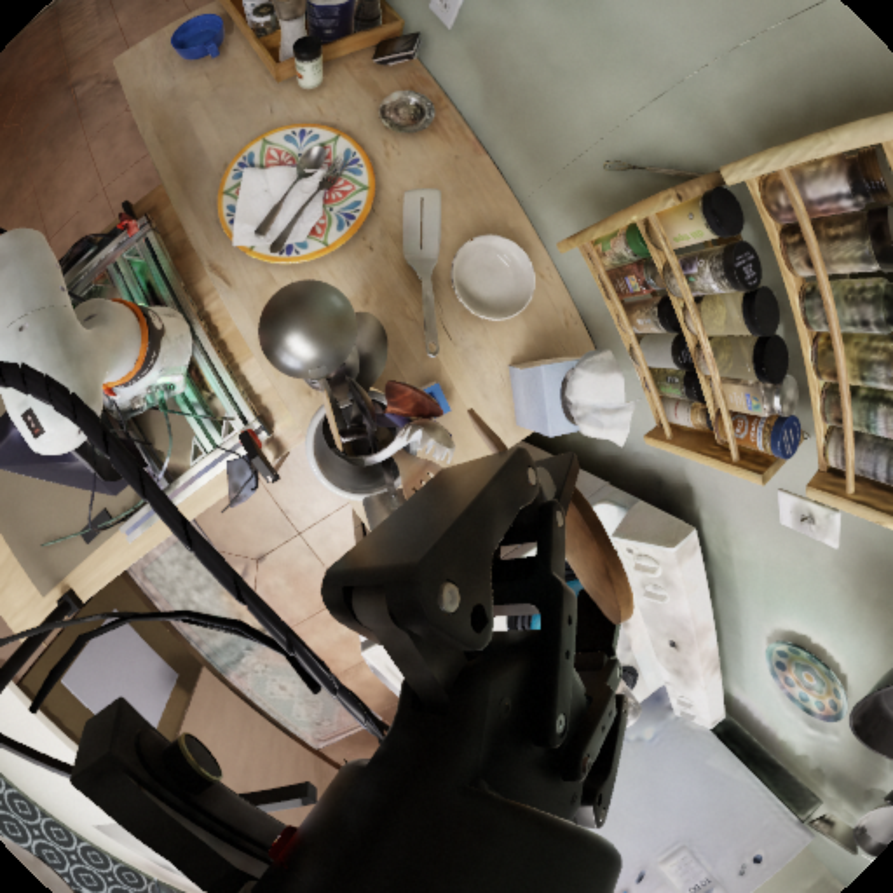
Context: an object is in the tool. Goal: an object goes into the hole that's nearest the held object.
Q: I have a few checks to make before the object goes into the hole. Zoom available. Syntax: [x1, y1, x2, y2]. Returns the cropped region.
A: [380, 310, 560, 490]
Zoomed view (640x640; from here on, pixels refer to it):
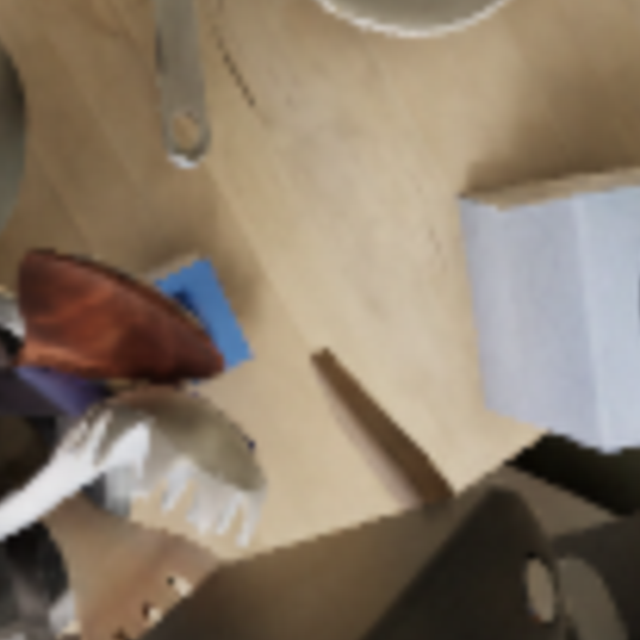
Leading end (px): (333, 386)
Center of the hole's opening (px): (192, 322)
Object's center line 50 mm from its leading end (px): (363, 420)
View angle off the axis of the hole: 12°
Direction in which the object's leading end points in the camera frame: [-0.10, -0.25, 0.96]
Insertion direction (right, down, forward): [-0.22, -0.20, 0.95]

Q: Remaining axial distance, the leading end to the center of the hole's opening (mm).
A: Can't tell exactly from nearly end-on: roughly 211 to 278 mm. A look from the side would help.
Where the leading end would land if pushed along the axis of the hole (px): (190, 318)
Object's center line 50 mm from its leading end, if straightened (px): (387, 412)

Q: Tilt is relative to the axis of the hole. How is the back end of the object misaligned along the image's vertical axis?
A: Tilted down

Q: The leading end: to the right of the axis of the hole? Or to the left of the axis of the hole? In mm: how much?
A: Hard to tell from this view: somewhere between 7.0 mm left and 6.0 mm right. A closer look or another angle would help.

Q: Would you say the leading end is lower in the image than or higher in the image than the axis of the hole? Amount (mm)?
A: Hard to tell from this view: probably between 11.0 mm higher and 1.0 mm lower. A closer look or another angle would help.

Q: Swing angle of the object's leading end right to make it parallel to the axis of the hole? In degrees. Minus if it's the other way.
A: -7

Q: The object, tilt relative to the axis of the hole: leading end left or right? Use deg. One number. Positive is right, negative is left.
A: +7
